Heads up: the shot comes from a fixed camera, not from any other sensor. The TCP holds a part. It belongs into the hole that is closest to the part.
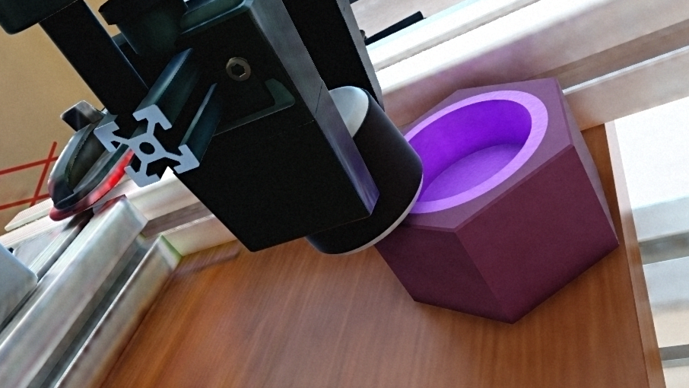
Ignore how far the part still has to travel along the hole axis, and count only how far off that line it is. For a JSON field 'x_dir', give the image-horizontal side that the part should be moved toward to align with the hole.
right
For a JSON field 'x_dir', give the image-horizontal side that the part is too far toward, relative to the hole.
left
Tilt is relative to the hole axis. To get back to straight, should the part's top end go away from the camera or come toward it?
Away
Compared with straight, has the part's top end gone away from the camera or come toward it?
Toward
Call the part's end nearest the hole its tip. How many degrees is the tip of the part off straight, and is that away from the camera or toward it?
2°, away from the camera
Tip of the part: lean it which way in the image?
Left
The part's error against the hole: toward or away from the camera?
Toward
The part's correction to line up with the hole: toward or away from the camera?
Away
